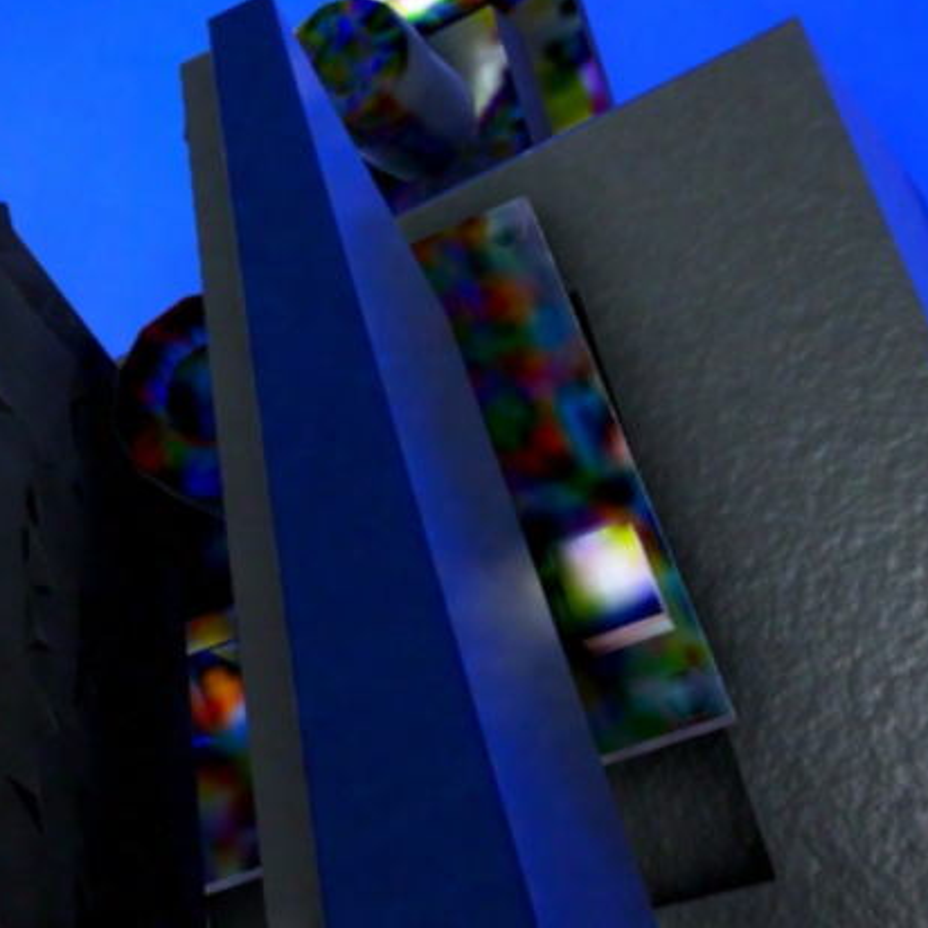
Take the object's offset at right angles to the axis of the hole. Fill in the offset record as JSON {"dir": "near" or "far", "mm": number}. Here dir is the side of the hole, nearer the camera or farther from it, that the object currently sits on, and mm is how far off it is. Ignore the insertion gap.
{"dir": "far", "mm": 1.5}
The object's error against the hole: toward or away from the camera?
Away
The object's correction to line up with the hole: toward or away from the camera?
Toward
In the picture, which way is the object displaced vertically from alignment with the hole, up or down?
Up
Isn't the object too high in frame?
Yes
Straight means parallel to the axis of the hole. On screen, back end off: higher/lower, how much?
Higher, 9°
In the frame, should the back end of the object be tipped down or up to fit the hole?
down
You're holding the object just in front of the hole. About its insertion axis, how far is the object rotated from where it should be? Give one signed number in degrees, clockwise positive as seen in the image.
-3°
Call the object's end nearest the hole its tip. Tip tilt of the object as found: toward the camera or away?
As found, the tip is tilted 9° away from the camera.
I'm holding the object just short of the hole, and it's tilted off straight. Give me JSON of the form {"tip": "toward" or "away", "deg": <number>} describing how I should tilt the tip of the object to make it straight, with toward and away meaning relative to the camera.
{"tip": "toward", "deg": 9}
